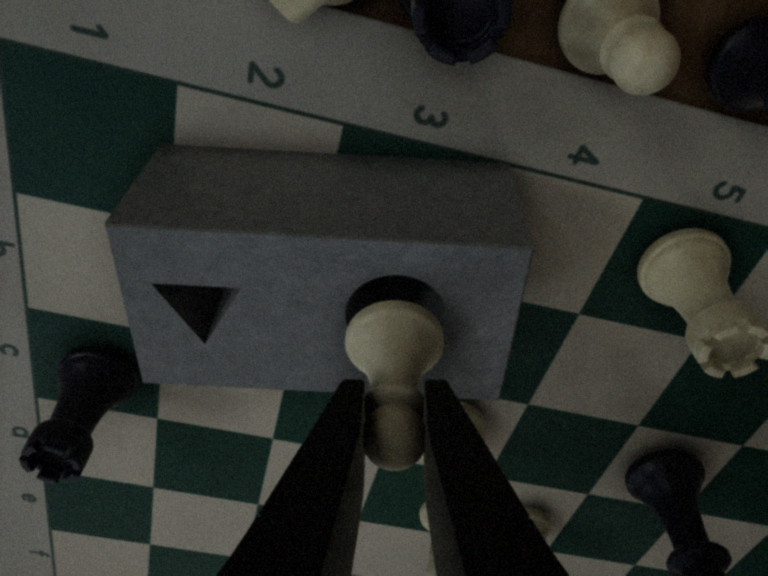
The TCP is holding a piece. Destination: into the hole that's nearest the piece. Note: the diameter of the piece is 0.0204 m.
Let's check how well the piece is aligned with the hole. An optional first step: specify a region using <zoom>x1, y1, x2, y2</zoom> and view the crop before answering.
<zoom>190, 200, 520, 530</zoom>
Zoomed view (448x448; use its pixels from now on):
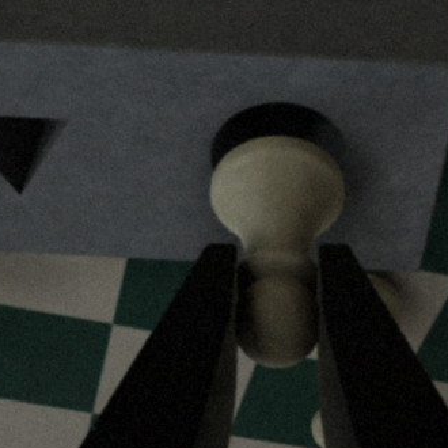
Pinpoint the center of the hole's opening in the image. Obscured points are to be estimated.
[278, 157]
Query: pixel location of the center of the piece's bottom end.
[277, 183]
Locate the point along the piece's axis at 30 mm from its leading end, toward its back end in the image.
[277, 342]
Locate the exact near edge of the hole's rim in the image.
[279, 102]
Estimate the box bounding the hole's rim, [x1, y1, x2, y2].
[210, 102, 347, 208]
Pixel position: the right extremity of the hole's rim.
[347, 158]
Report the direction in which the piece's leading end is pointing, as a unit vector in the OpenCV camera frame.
[0.01, -0.62, 0.78]
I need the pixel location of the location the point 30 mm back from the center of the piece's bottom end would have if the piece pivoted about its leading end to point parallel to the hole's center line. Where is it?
[276, 338]
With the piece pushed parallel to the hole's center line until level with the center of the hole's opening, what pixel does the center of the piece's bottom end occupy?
[277, 170]
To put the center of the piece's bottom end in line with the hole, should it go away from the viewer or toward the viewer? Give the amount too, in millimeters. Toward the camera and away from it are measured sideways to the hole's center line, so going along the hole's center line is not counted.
Toward, 3 mm
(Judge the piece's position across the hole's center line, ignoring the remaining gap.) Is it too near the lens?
No
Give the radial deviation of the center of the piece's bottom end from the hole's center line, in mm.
3 mm
